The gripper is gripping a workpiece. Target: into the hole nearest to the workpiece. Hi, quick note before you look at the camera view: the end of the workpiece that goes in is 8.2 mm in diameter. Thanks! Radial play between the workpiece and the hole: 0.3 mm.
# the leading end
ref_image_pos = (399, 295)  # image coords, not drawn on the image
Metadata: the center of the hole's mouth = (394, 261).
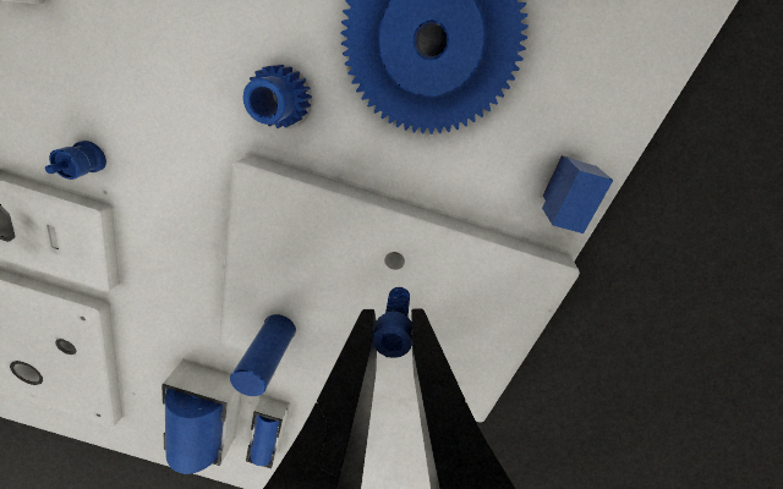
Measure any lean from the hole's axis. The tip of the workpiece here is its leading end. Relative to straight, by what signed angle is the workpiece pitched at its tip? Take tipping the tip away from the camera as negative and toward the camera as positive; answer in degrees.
-5°
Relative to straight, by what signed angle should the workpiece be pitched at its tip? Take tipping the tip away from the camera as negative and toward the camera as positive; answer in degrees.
+5°
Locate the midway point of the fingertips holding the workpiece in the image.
(391, 316)
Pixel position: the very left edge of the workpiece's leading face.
(389, 293)
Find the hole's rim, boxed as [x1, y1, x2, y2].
[384, 252, 404, 269]
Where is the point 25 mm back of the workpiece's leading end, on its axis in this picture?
(393, 334)
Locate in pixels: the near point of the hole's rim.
(396, 252)
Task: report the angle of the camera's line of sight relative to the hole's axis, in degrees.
31°
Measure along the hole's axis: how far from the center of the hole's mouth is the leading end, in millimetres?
24.0 mm
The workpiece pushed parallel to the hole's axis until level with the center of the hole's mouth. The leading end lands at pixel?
(405, 263)
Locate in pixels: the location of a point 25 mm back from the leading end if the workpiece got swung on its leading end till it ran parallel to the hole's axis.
(391, 340)
